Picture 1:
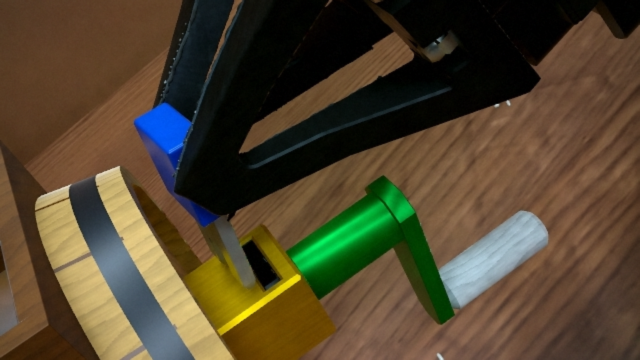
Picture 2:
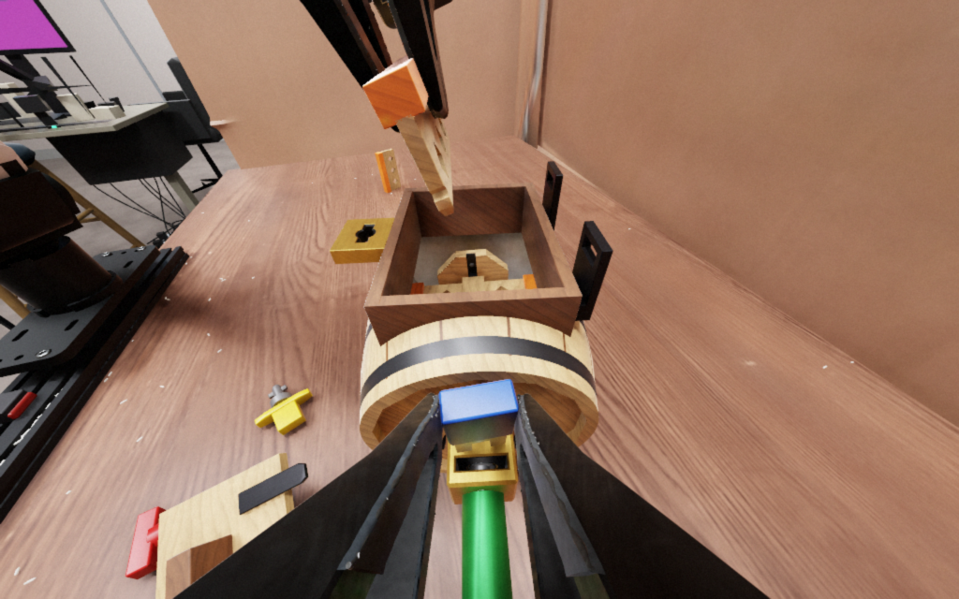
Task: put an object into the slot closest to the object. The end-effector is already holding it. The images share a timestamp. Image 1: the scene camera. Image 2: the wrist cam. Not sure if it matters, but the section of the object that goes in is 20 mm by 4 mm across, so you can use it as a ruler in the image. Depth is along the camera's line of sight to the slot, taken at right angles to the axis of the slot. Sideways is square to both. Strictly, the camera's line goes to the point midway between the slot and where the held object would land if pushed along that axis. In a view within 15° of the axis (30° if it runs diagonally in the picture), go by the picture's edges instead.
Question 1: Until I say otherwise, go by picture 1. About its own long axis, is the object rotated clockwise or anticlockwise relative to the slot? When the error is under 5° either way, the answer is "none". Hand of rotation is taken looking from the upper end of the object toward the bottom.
anticlockwise
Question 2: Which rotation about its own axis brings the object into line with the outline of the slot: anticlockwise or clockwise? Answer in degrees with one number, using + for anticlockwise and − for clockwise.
-7
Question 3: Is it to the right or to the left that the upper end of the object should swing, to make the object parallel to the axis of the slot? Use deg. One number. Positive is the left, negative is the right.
8
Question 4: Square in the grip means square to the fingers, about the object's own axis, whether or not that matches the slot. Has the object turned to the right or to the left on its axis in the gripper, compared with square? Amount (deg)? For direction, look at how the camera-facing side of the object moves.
right, 10°
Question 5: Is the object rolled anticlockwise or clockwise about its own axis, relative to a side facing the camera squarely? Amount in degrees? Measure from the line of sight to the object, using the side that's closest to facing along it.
anticlockwise, 12°
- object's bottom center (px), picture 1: [236, 271]
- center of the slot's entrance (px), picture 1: [257, 262]
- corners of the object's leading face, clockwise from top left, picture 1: [216, 258], [225, 252], [257, 286], [248, 292]
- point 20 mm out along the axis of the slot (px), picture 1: [225, 215]
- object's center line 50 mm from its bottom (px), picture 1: [167, 128]
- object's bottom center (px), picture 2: [480, 444]
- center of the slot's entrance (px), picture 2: [481, 462]
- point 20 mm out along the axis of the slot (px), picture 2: [480, 442]
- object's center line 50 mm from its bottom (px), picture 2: [478, 401]
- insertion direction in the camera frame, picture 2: [0.03, 0.73, 0.68]
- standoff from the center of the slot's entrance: 1.5 mm
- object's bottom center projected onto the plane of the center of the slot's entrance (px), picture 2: [480, 446]
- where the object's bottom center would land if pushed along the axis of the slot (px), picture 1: [238, 275]
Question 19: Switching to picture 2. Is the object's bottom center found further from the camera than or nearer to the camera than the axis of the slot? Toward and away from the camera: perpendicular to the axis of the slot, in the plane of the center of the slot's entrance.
further
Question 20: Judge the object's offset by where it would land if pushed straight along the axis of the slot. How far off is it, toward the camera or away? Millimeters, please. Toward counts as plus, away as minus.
-6.2 mm
